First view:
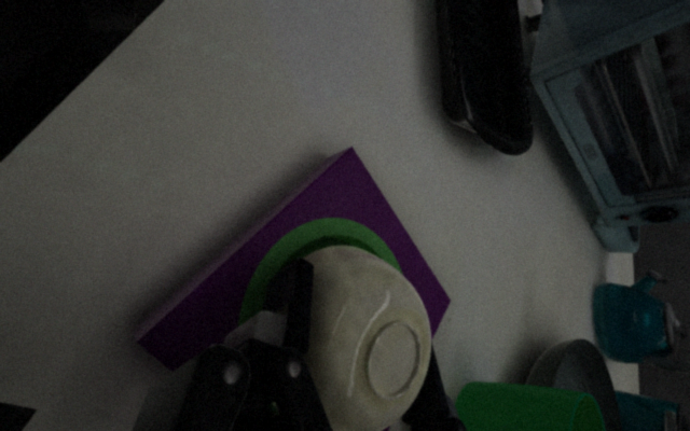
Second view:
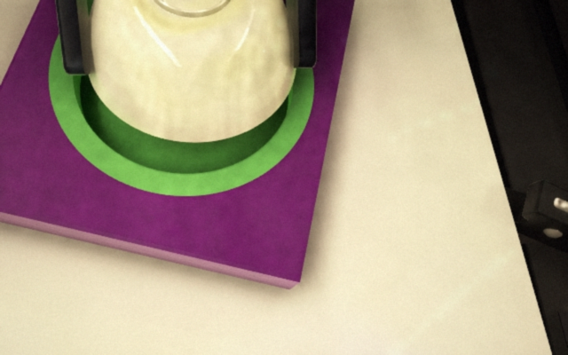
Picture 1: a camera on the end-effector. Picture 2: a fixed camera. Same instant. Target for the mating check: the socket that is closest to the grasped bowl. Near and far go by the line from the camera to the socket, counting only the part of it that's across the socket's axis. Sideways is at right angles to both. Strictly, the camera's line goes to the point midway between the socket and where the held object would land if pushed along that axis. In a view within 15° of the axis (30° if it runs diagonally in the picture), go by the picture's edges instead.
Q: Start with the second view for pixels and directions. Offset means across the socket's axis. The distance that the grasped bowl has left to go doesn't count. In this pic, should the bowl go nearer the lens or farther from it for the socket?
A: Nearer
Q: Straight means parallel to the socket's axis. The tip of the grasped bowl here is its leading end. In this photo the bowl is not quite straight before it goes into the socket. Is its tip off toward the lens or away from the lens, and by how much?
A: Toward the lens, 6°
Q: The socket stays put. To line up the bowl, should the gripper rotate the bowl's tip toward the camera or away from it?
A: Rotate the tip 6° away from the camera.
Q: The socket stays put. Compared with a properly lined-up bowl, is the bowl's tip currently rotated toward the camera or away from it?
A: The tip is rotated 6° toward the camera.
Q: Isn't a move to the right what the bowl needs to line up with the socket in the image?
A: No
